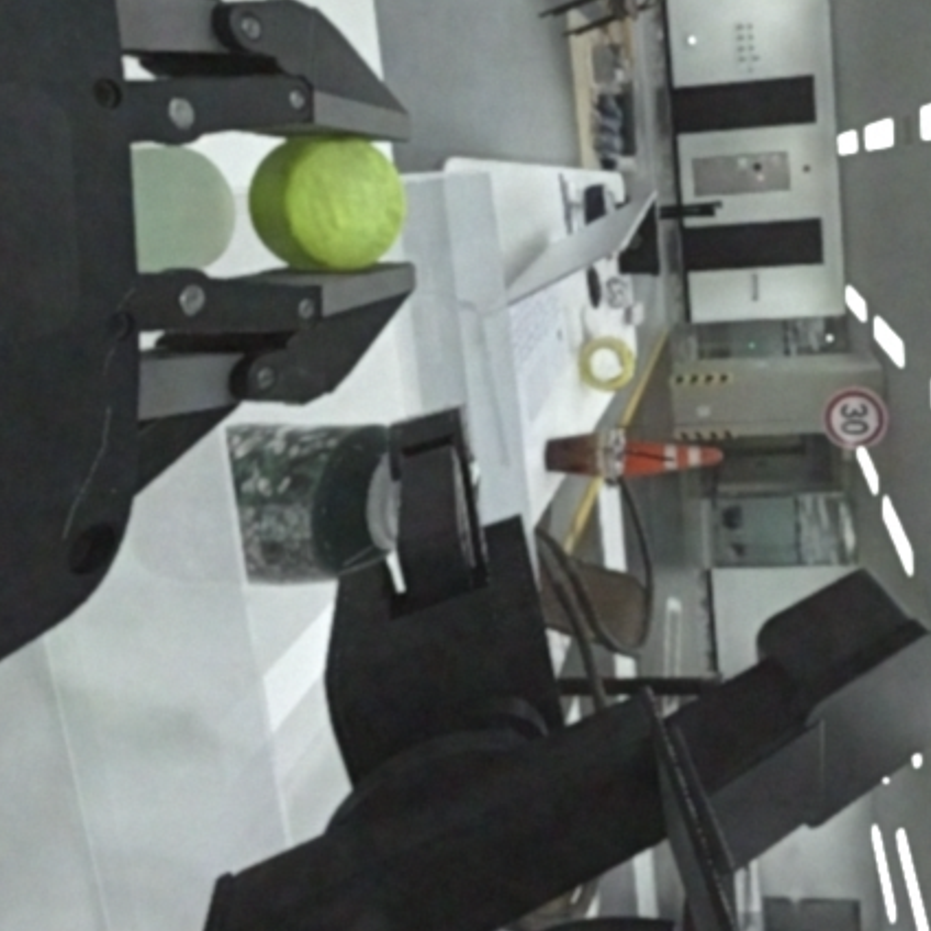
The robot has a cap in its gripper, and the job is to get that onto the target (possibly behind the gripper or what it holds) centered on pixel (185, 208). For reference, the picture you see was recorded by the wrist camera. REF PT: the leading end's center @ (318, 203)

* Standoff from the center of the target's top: 18.2 mm
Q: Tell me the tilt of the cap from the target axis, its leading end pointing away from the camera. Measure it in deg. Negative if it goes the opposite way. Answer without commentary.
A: 22
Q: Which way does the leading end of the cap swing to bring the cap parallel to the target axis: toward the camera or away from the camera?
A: Toward
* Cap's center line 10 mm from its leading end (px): (347, 203)
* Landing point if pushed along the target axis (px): (244, 209)
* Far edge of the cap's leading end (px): (378, 199)
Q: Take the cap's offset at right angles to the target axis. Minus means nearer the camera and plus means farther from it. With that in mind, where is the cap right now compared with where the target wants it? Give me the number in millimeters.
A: +15.5 mm
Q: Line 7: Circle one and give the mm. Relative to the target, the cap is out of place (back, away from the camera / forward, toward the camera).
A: Back, away from the camera, 15.5 mm
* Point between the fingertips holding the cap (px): (360, 202)
